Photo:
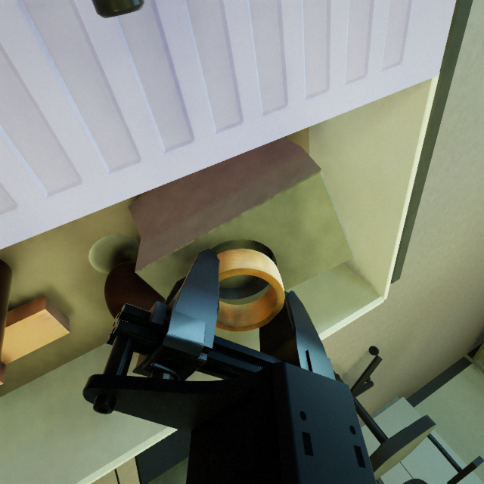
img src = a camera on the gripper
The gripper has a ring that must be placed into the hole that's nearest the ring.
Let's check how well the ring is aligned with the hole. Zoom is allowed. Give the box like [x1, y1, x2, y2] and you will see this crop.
[200, 200, 330, 330]
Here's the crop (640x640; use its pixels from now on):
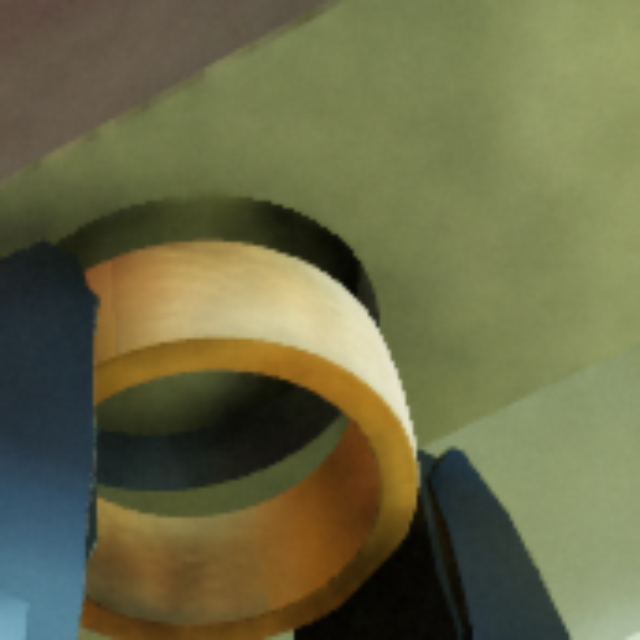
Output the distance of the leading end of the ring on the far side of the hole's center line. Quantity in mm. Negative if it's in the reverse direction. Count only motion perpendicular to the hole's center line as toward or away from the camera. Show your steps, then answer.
Leading end at x=195, y=401, hole at x=186, y=354
Gap along the axis ≈ 7.5 mm
Pushed straight in, it lands at x=185, y=351
Its miss has a component of 3.2 px to the near side
Scale that way ≈ 6.94 px/mm
Offset = 3.2 / 6.94 = 0.5 mm
So: -0.5
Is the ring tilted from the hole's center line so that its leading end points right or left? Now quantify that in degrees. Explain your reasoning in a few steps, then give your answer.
Leading end at x=195, y=401
10 mm back along its center line: x=203, y=469
If it were straight, that would be at x=211, y=474
The difference has a component of 7.3 px left
At about 10.45 px/mm, that's 7.3 / 10.45 = 0.7 mm
Its tail end leans asin(0.7 / 10) = 4° that way, so its leading end points right
So: Right, 4°
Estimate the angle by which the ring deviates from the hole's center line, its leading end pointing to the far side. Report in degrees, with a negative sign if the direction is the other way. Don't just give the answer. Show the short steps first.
If it were straight, the ring would be seen about 45° from end-on
It's seen about 41° from end-on
Its tail end leans 45 - 41 = 4° to the near side, so its leading end points to the far side
So: +4
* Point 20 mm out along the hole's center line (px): x=217, y=497
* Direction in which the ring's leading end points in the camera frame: [-0.08, -0.55, 0.83]
